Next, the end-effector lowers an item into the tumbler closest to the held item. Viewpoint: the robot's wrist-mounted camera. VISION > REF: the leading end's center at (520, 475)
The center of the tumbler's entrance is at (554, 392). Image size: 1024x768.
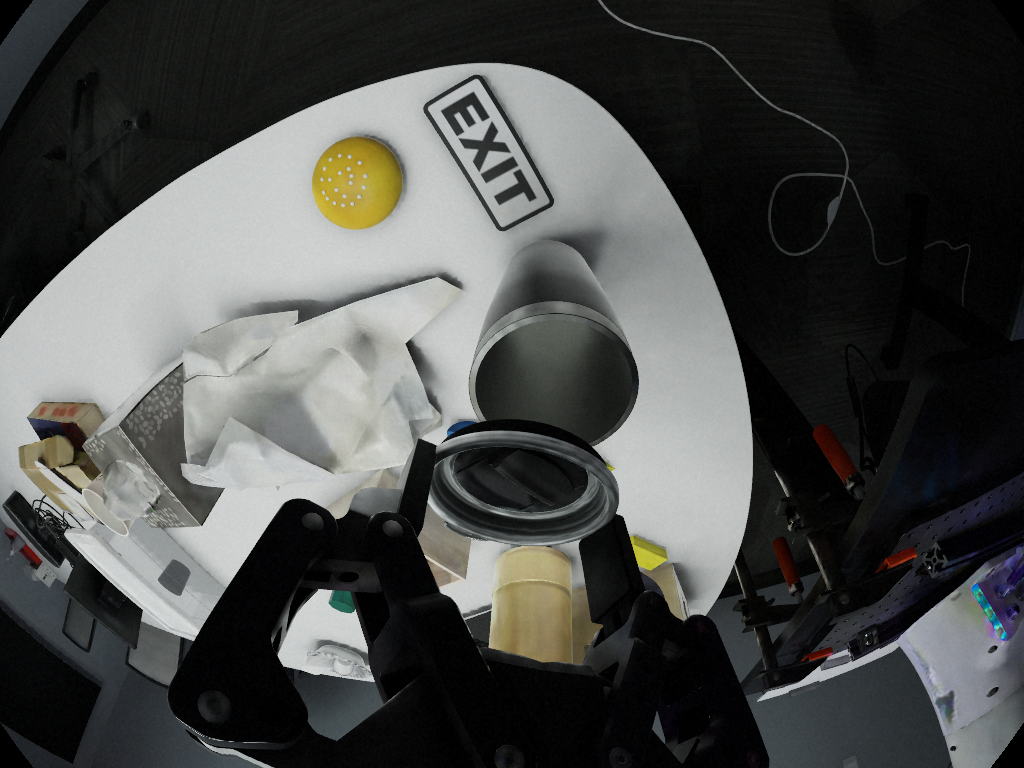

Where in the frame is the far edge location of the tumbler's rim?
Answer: (552, 451)

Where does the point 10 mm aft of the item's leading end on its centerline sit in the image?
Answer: (517, 499)

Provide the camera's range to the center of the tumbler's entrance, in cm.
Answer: 17.4 cm

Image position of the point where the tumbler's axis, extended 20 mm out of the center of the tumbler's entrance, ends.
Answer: (555, 422)

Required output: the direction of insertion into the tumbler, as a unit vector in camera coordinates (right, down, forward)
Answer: [0.05, -0.55, 0.83]

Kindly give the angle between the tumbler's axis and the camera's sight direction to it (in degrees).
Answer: 34.6°

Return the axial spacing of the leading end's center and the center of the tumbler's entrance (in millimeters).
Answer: 35.3 mm

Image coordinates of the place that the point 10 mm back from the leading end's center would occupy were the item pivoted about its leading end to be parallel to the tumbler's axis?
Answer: (519, 496)

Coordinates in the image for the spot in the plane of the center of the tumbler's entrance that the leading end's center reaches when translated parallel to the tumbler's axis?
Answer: (523, 416)

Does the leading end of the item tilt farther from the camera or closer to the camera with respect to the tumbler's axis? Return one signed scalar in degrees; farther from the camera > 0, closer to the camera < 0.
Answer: -9.9

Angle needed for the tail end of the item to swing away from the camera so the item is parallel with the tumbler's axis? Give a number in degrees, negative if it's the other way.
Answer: -9.9

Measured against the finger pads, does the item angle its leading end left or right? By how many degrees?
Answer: left, 0.1°

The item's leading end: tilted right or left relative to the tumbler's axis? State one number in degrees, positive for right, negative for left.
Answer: 4.7

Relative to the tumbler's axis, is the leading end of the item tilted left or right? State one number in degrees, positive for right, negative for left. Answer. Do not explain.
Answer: 4.7

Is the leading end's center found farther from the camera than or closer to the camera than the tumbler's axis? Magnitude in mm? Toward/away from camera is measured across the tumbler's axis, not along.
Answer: farther, 12.8 mm

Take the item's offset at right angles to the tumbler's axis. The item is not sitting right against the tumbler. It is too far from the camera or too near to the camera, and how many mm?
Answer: Too far from the camera, by 12.8 mm.
